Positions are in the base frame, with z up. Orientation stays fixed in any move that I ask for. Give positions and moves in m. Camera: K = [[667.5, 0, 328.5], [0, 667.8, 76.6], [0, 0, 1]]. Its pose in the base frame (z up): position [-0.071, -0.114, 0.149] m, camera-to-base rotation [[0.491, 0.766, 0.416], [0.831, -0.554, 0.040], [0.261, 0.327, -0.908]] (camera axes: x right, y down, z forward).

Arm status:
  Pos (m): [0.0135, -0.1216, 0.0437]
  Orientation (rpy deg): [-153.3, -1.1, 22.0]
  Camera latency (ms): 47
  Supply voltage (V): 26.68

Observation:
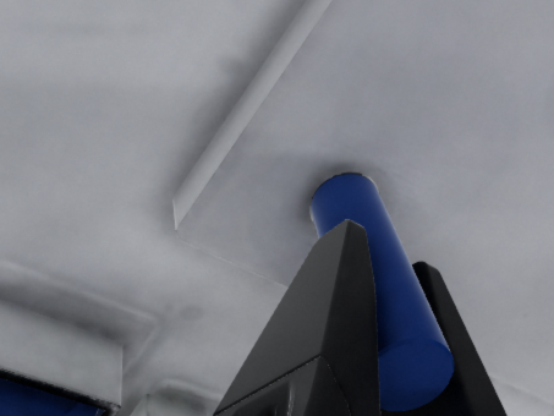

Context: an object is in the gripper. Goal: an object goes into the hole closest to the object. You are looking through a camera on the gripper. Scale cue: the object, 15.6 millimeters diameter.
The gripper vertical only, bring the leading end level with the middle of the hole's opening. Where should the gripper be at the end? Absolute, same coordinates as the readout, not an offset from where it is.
[0.0135, -0.1216, 0.0404]

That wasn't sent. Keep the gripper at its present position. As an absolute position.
[0.0135, -0.1216, 0.0437]
